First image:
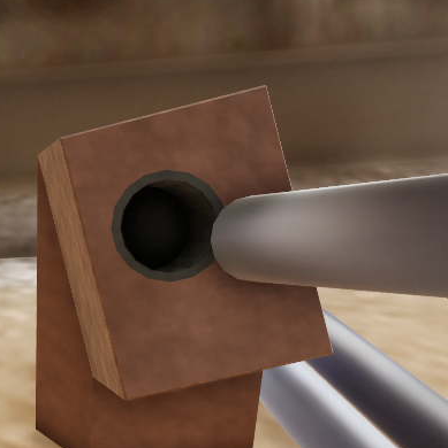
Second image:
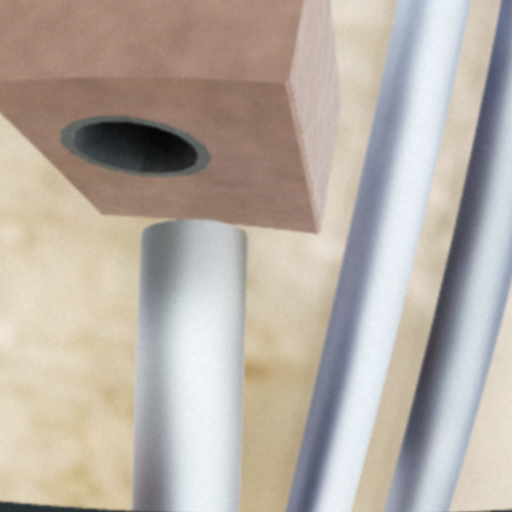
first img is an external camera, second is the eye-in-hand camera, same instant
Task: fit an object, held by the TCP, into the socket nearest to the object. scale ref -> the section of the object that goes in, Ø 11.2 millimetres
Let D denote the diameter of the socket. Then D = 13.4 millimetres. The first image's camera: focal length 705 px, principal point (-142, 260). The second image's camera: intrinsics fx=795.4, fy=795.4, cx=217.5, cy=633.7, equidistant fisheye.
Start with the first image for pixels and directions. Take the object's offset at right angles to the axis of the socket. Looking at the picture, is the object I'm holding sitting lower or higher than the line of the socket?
lower

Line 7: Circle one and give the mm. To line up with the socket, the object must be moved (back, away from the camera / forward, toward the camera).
Forward, toward the camera, 7.8 mm

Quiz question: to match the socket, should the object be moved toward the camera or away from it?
Toward it

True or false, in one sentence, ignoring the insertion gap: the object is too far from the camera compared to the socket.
True, it is too far from the camera.

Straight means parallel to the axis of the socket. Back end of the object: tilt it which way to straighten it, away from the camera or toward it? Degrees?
Toward the camera, 8°
